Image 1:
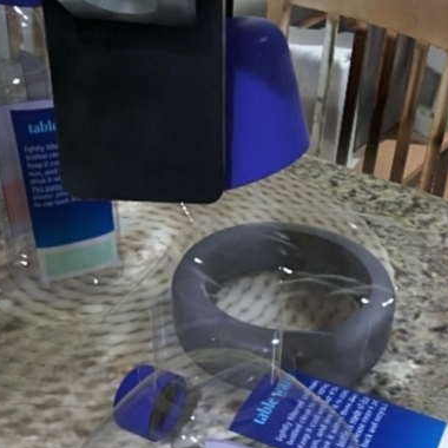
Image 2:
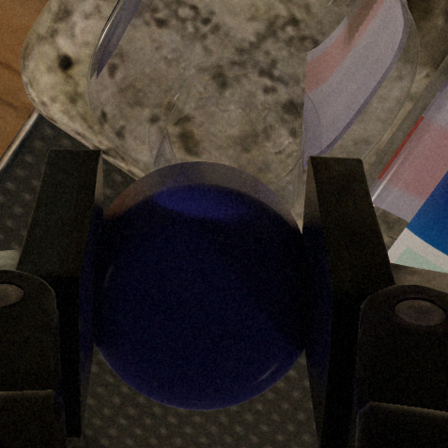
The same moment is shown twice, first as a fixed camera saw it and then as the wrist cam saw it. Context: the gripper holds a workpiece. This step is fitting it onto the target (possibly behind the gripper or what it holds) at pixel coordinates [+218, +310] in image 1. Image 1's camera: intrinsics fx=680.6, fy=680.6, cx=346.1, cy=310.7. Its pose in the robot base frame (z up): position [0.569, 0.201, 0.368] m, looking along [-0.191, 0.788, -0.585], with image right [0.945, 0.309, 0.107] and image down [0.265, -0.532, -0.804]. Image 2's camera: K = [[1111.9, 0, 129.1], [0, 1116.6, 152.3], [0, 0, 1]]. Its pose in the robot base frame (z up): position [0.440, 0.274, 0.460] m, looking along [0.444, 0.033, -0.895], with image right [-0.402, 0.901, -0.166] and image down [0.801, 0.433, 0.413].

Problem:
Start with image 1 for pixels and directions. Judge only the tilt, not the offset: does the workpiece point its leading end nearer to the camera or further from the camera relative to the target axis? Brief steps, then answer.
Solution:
If it were straight, the workpiece would be seen about 66° from end-on
It's seen about 74° from end-on
Its back end leans 74 - 66 = 8° further from the camera, so its leading end points nearer to the camera
=> nearer
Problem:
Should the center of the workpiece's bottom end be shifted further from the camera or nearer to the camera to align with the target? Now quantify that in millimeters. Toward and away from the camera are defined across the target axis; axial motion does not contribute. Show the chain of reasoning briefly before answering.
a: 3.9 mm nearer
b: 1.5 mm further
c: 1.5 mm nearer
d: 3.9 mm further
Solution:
Image 1: leading end at [218, 162], target at [218, 310]
Image 2: leading end at [198, 266], target at [227, 173]
Let g be the gap along the axis, d the offset away from image 1's camera, and s the offset to the right in image 1
s ≈ 0.1 mm
In image 1 it looks 24.5 mm out along the axis: 0.8 g + 0.59 d = 24.5
In image 2 it looks -1.5 mm across the axis (right is positive): 0.98 d + 0.19 s = -1.5
Solving: g = 31.8 mm, d = -1.5 mm
=> b
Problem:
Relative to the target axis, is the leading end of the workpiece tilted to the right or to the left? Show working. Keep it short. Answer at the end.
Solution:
Leading end at [218, 162]
10 mm back along its center line: [200, 101]
If it were straight, that would be at [217, 102]
The difference has a component of 17.2 px to the left
At about 6.51 px/mm, that's 17.2 / 6.51 = 2.6 mm
Its back end leans asin(2.6 / 10) = 15° that way, so its leading end points to the right
=> right
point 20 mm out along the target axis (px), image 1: [217, 219]
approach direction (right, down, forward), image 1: [-0.11, 0.80, 0.58]
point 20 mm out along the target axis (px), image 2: [216, 229]
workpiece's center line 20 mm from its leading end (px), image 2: [200, 307]
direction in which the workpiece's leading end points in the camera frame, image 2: [0.04, -0.16, 0.99]
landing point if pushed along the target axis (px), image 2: [218, 173]
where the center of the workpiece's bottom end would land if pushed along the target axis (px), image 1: [218, 315]
